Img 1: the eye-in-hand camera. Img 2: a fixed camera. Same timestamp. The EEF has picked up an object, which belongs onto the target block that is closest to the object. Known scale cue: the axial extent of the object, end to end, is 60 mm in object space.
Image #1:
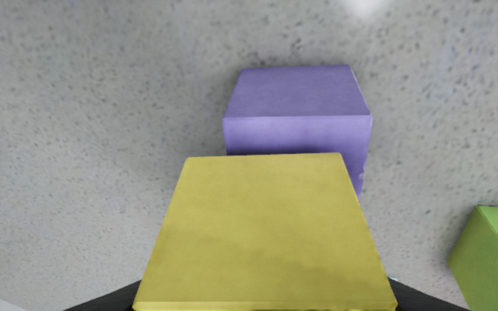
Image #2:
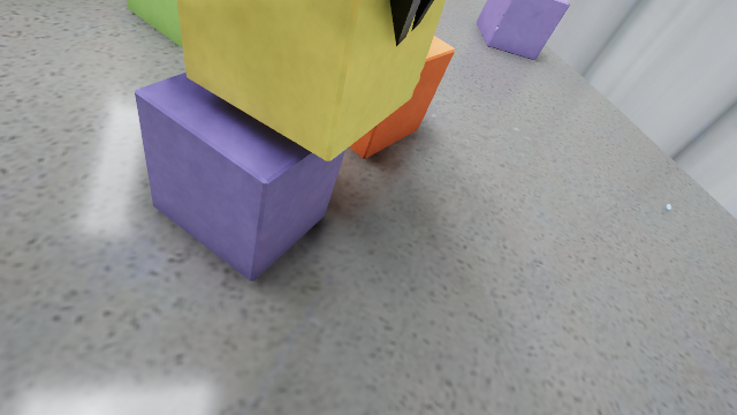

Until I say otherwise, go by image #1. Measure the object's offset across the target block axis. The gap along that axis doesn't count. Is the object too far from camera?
Yes

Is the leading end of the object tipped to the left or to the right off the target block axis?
Left

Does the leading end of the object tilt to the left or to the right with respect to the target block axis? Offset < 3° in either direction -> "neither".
Left

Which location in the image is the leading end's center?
(264, 209)

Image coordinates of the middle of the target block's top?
(294, 171)

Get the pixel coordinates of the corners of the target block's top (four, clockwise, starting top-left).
(220, 117), (374, 115), (358, 217), (234, 213)

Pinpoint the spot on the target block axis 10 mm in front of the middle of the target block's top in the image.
(294, 187)

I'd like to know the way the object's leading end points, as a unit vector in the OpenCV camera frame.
[0.04, -0.54, 0.84]

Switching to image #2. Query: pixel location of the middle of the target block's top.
(254, 105)

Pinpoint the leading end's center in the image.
(309, 88)

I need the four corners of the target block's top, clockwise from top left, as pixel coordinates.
(131, 88), (245, 49), (356, 119), (266, 184)

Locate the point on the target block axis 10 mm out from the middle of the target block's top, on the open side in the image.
(256, 80)

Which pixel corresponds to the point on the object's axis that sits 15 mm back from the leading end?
(314, 46)

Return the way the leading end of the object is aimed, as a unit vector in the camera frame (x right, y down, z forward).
[-0.21, 0.68, 0.71]

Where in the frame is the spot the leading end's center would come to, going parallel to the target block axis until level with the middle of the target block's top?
(305, 110)

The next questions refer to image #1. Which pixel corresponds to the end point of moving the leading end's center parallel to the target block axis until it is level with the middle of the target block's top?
(266, 195)

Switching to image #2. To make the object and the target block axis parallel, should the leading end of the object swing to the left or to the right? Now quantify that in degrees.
Left, 4°
